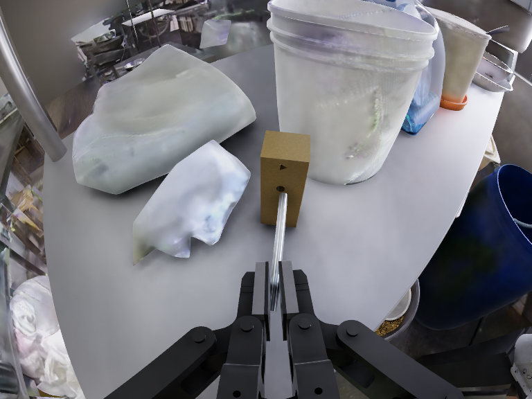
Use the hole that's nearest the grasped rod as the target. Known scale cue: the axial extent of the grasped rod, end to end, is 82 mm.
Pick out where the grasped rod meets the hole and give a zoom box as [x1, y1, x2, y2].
[220, 160, 320, 260]
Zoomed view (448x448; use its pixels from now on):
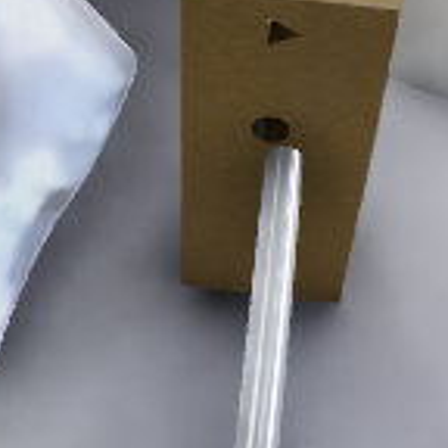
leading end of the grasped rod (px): [284, 158]
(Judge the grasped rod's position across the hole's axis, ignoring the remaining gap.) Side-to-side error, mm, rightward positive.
2.7 mm
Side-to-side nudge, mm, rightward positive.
-2.7 mm
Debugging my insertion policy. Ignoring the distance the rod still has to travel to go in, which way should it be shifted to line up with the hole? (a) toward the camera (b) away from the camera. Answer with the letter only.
a
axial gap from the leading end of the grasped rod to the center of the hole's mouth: 3.9 mm
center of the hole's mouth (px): [270, 129]
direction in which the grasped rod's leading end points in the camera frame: [0.11, -0.79, 0.60]
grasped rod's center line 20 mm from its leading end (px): [274, 263]
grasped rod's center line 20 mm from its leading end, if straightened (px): [272, 263]
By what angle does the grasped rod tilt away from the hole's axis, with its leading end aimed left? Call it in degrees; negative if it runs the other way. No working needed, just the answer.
1
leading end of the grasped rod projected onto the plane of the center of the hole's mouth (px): [286, 139]
